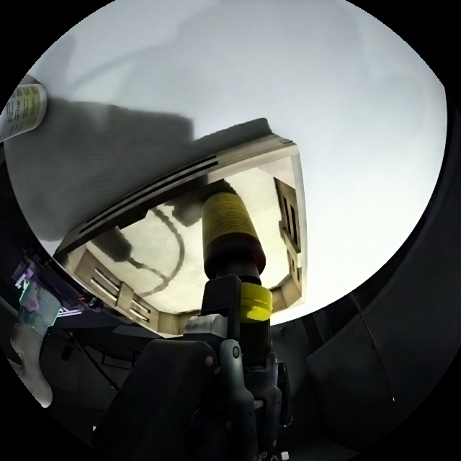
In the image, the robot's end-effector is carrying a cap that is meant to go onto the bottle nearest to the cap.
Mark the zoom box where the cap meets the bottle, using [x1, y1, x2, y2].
[180, 250, 280, 350]
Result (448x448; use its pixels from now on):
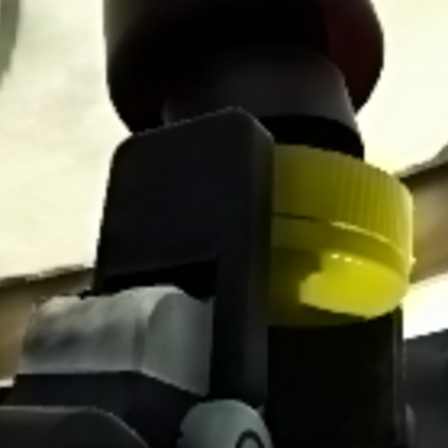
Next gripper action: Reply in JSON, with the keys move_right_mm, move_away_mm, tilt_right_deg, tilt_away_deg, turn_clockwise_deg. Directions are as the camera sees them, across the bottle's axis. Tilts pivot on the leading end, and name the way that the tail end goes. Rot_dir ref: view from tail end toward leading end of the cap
{"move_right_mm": -0.4, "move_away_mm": 5.3, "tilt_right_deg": 16, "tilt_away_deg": -5, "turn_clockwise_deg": 0}
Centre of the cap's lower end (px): (279, 204)
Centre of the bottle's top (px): (269, 173)
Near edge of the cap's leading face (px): (262, 141)
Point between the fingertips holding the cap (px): (273, 191)
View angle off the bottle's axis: 58.2°
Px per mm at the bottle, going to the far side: 3.2
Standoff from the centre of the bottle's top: 9.0 mm
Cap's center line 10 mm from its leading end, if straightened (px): (291, 261)
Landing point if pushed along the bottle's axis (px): (268, 156)
